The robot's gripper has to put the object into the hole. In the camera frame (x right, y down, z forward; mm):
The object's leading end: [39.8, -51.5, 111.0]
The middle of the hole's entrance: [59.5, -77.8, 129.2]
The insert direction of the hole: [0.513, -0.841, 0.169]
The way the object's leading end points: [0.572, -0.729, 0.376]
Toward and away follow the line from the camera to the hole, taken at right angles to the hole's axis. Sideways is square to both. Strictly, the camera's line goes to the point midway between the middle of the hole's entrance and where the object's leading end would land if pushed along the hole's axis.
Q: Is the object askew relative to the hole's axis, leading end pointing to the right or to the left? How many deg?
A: 5° right

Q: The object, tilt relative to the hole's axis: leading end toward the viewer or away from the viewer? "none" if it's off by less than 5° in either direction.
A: Away

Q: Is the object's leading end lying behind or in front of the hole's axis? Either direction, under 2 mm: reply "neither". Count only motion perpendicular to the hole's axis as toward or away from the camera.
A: In front
